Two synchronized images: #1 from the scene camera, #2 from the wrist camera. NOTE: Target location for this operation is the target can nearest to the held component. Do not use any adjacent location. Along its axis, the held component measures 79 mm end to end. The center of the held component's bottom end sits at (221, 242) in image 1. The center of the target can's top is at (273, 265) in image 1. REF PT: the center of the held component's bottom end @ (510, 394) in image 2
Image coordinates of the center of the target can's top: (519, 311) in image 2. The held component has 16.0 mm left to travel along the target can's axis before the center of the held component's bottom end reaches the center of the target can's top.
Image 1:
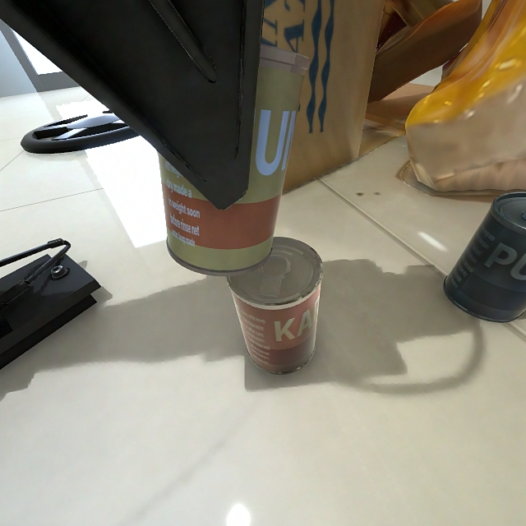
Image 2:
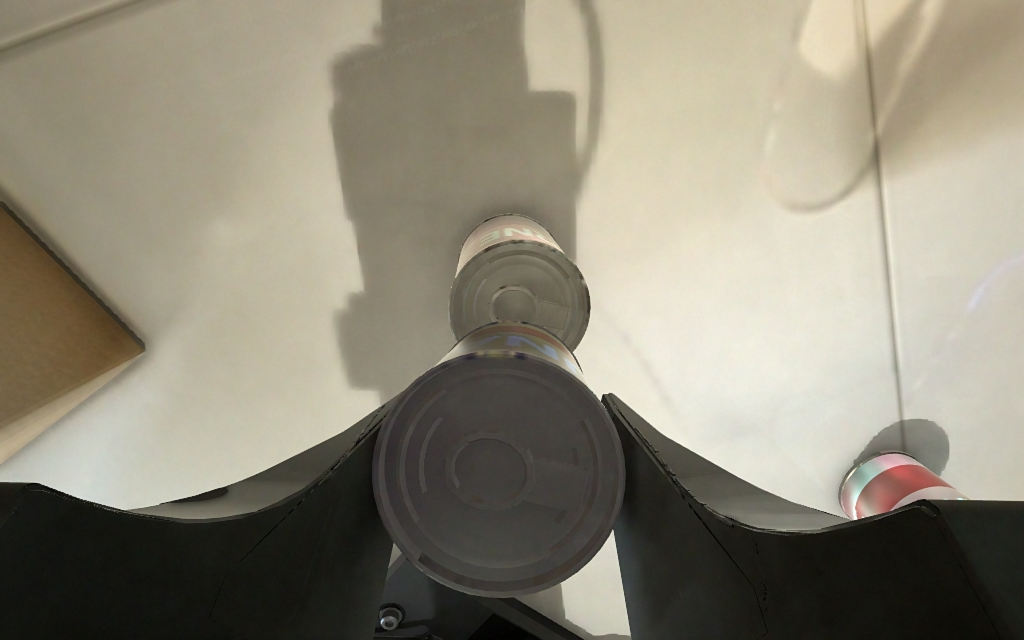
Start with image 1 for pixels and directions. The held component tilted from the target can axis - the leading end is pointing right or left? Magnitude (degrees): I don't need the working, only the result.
left, 14°
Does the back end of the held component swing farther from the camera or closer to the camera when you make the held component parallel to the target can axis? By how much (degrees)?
closer, 3°
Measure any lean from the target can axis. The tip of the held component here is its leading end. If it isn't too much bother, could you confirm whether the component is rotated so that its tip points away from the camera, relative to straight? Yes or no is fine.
No
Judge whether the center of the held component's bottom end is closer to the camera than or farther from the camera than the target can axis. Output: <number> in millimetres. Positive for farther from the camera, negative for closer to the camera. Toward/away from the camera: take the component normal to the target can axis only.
7.3
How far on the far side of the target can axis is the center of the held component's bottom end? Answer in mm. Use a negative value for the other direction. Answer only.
7.3
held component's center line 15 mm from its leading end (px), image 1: (222, 217)
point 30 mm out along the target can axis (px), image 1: (270, 219)
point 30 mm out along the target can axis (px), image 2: (526, 338)
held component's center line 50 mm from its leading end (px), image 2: (505, 435)
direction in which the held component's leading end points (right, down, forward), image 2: [0.03, -0.08, 1.00]
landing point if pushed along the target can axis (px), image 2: (508, 375)
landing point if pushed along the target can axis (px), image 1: (227, 264)
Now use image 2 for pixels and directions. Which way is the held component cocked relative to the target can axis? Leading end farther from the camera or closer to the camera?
farther
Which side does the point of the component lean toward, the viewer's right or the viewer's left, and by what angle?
The viewer's right, 3°
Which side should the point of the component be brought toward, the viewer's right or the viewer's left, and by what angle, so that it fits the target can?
The viewer's left, 3°
